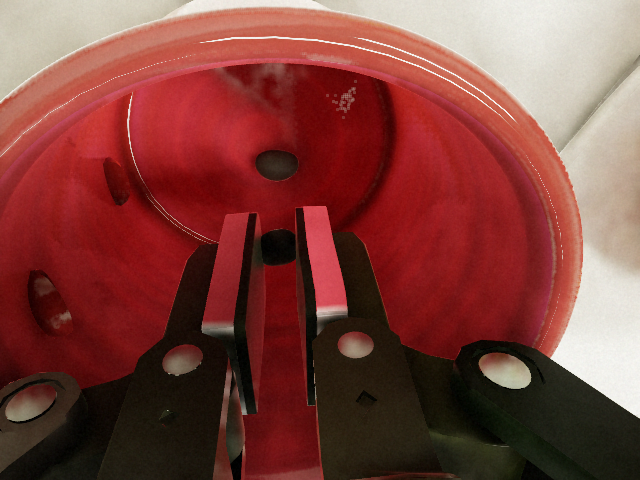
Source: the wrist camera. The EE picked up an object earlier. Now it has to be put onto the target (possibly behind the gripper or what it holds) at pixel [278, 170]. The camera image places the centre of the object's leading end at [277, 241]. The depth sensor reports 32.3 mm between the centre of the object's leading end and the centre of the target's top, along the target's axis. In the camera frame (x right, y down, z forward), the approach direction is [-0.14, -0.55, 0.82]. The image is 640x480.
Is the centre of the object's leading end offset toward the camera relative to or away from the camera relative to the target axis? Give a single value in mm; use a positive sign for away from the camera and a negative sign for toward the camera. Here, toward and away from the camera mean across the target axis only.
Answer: 2
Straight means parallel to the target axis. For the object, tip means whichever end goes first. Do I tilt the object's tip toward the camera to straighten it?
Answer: No.
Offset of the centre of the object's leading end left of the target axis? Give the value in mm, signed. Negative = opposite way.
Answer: 3
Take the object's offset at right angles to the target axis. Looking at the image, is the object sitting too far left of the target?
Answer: Yes
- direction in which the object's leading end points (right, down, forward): [-0.14, -0.67, 0.73]
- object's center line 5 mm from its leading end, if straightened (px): [279, 254]
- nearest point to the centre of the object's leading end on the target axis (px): [288, 232]
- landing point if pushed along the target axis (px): [270, 178]
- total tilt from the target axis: 9°
